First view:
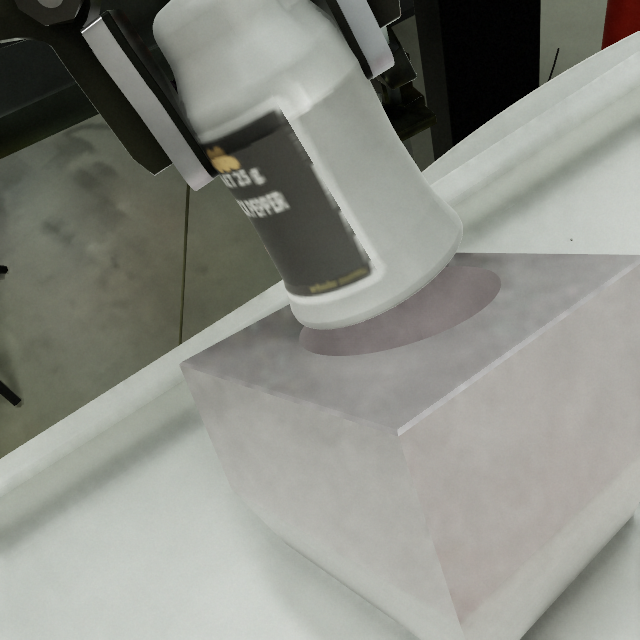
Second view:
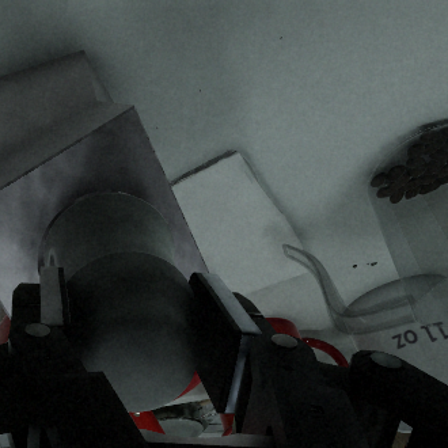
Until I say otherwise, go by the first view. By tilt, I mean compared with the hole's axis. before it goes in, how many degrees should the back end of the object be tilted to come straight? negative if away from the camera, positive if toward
-9°
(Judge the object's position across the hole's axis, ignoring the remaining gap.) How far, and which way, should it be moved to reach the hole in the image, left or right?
1.8 mm right
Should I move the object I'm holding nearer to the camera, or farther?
I should move it nearer.
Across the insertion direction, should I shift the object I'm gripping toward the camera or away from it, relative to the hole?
I should shift it toward the camera.
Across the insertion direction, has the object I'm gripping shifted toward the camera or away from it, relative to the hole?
It has shifted away from the camera.
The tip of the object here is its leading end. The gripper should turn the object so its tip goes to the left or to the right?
So the tip goes to the left.
